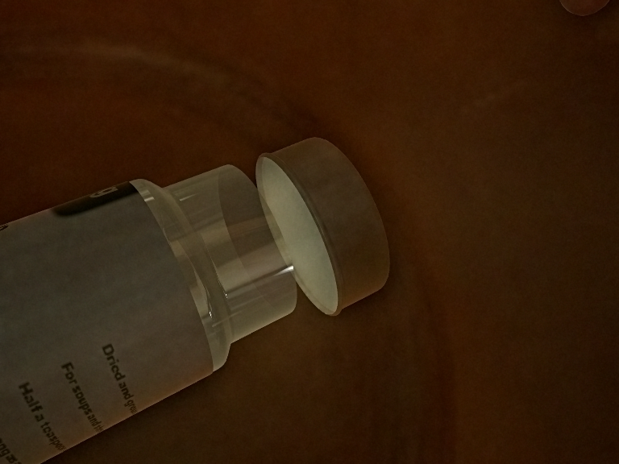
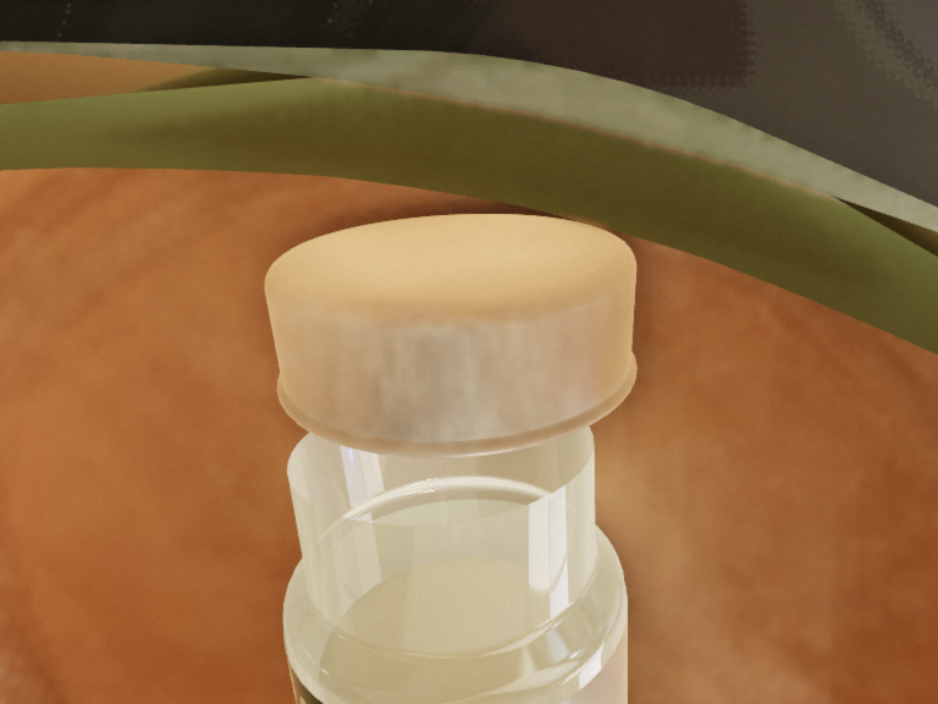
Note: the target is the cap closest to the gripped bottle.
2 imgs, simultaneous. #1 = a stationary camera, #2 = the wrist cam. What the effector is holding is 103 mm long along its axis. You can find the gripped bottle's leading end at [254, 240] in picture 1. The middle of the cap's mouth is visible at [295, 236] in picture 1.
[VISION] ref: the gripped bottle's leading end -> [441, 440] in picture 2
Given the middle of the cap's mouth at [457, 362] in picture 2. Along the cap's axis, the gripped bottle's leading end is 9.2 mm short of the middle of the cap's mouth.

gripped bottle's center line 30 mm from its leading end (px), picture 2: [460, 643]

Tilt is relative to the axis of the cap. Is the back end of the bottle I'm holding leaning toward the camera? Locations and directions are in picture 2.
Yes.

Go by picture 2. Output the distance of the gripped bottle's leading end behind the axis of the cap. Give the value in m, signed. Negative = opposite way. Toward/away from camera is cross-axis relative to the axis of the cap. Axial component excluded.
-0.0019

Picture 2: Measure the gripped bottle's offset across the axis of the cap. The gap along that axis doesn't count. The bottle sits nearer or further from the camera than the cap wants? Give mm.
Nearer, 1.9 mm.
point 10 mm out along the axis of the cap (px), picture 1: [255, 254]
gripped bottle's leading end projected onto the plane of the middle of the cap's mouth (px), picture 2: [435, 370]
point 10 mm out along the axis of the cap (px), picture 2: [461, 435]
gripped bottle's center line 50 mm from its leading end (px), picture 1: [21, 342]
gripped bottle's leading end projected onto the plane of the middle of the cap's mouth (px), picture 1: [291, 224]

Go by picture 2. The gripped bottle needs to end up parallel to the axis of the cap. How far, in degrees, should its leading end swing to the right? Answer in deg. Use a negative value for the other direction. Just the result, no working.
1.0
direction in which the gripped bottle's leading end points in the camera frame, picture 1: [0.84, -0.38, 0.39]
